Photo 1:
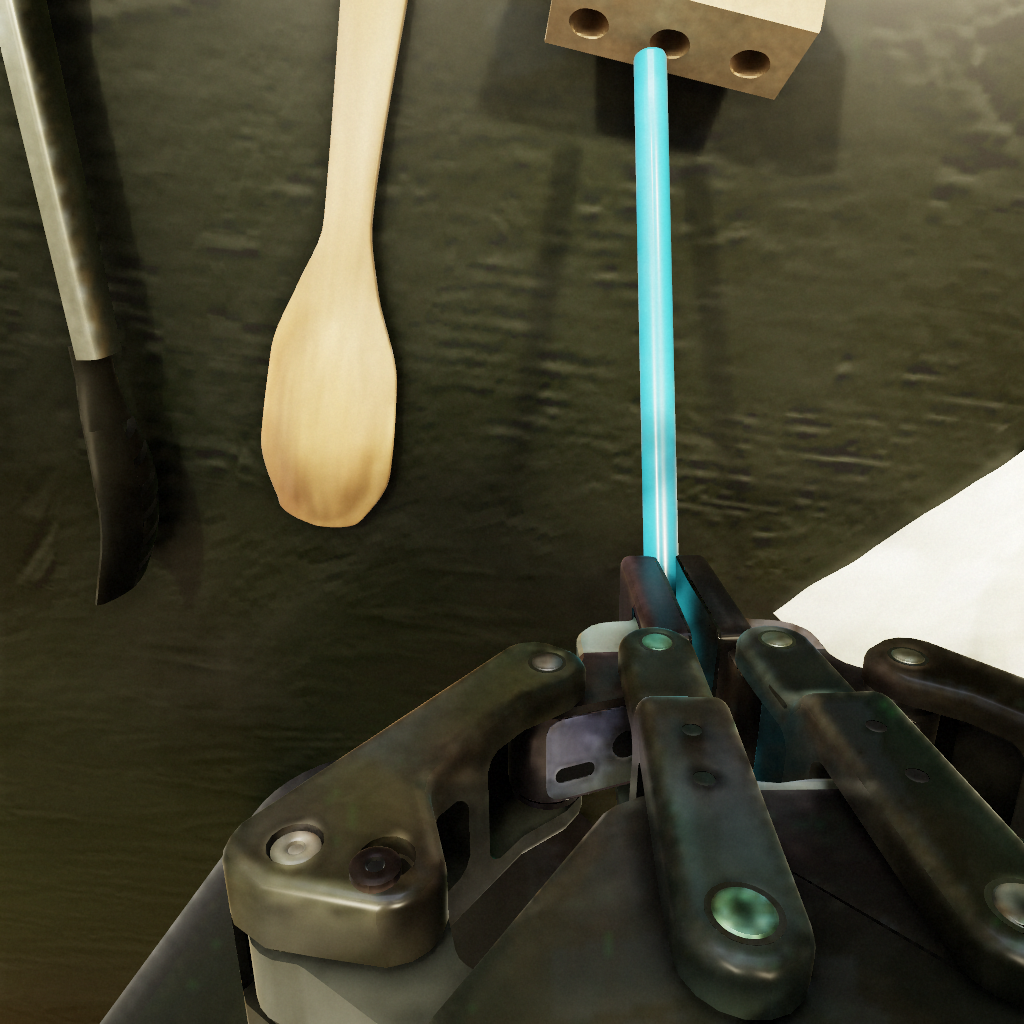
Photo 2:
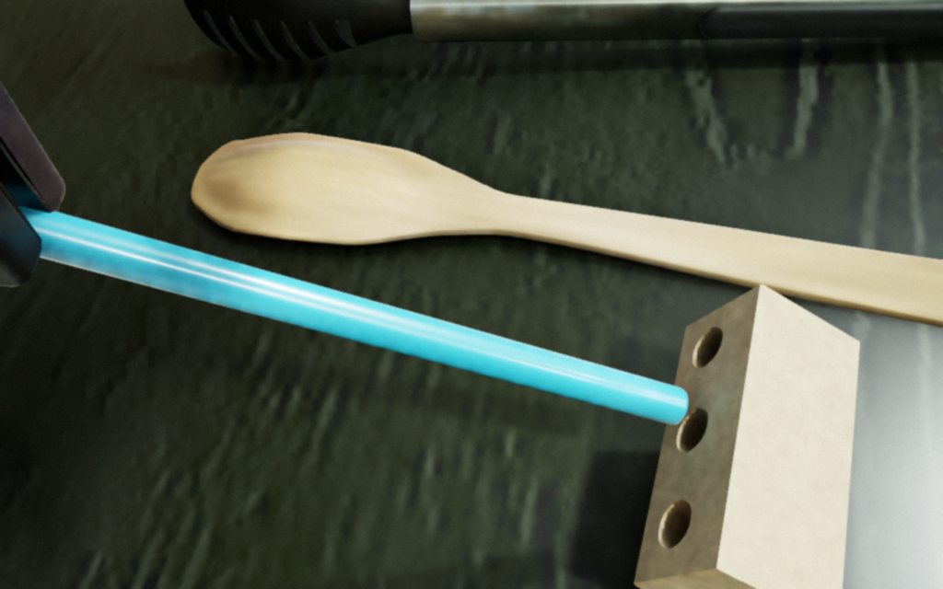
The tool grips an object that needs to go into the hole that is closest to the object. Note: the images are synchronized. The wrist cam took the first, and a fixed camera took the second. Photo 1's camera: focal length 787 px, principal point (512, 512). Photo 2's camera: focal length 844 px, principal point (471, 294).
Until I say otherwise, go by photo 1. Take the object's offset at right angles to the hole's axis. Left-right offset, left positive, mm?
3.8 mm

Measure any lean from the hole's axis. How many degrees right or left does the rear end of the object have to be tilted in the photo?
12° left.

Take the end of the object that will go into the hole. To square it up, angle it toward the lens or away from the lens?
Away from the lens

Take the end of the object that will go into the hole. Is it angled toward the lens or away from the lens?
Toward the lens

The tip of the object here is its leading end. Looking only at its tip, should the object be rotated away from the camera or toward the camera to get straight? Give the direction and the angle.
Away from the camera, 3°
